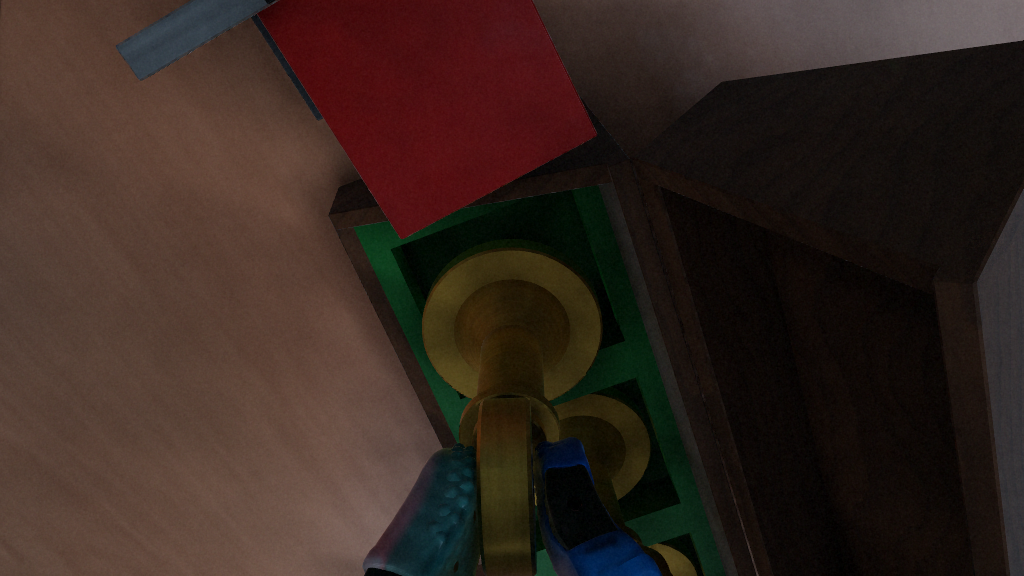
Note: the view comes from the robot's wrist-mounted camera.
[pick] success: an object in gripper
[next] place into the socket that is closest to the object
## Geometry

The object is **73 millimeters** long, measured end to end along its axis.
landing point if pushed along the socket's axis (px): (509, 306)
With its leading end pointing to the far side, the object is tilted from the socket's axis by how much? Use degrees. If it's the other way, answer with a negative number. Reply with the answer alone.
1.1
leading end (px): (512, 320)
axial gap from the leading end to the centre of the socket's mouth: 7 mm
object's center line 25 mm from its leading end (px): (511, 376)
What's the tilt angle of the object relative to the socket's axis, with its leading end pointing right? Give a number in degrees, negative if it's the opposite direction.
5.2
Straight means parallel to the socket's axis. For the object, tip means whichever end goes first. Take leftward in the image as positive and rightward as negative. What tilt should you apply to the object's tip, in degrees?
5.2°
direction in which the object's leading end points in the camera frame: [0.01, -0.41, 0.91]
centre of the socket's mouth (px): (512, 296)
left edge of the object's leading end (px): (426, 332)
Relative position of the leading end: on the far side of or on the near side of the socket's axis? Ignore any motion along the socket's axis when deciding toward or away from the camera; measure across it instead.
far side
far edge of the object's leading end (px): (526, 394)
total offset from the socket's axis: 3 mm
